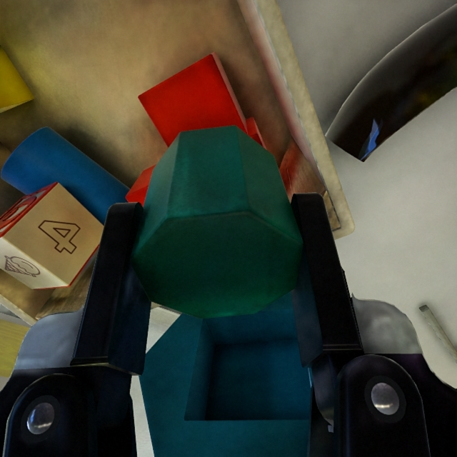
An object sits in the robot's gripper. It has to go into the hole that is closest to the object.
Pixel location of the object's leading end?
(224, 264)
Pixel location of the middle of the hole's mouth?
(248, 357)
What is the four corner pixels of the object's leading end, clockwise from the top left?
(198, 227), (247, 222), (261, 314), (194, 320)
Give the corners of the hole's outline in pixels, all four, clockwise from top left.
(203, 316), (299, 308), (316, 419), (183, 420)
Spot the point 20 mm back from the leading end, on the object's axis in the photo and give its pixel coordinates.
(217, 219)
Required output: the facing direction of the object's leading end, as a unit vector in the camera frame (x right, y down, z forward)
[0.10, 0.72, 0.68]
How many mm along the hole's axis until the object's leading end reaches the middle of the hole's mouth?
40.5 mm
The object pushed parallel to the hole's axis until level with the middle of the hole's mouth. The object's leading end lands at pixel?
(246, 338)
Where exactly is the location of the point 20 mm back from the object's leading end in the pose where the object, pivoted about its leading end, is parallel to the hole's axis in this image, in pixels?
(209, 213)
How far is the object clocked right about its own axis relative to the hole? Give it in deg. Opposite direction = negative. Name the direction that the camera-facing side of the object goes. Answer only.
6
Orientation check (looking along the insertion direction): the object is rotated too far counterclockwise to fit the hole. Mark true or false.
True
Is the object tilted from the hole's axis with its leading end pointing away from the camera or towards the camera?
Away
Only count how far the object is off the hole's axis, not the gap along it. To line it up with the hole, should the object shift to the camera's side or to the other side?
the camera's side
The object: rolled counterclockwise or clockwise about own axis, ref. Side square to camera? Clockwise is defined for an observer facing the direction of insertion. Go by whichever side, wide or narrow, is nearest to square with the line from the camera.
Clockwise
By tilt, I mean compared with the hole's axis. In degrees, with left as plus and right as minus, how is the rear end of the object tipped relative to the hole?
-4°
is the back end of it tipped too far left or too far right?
right
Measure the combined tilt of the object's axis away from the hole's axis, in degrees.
12
